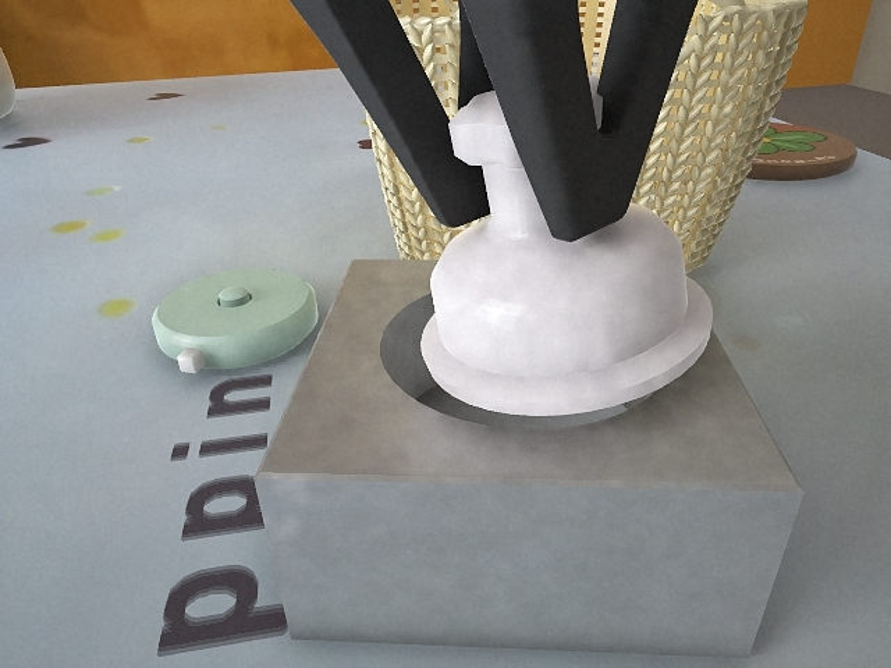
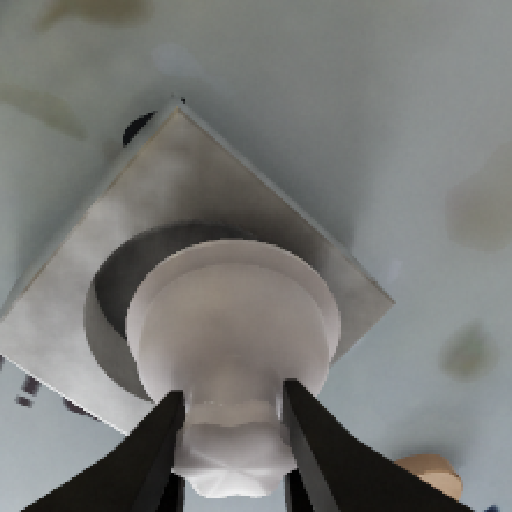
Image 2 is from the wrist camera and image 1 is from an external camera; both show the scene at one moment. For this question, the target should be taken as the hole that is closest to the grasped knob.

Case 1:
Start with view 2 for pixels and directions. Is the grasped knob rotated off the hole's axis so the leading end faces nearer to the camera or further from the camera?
Nearer
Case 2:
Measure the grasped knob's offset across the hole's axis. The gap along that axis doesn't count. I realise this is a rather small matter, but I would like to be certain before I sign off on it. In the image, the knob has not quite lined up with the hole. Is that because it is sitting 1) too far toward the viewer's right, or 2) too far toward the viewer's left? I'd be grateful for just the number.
1
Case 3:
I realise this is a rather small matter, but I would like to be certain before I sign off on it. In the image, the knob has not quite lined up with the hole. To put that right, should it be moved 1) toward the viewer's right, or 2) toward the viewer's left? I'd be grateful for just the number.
2
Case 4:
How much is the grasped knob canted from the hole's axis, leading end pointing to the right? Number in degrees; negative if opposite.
9
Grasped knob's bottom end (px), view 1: [561, 331]
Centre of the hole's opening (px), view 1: [522, 339]
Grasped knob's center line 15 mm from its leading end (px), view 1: [551, 258]
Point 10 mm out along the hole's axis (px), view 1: [523, 295]
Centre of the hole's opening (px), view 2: [194, 324]
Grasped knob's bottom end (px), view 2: [233, 330]
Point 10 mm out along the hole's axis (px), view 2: [197, 344]
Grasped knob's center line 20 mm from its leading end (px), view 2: [233, 384]
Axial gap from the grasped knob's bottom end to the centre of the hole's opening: 6 mm
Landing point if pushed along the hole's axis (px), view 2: [230, 319]
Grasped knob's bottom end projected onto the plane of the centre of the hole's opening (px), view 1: [559, 356]
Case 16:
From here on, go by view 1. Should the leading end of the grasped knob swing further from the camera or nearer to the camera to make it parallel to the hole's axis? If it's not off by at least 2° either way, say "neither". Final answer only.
neither
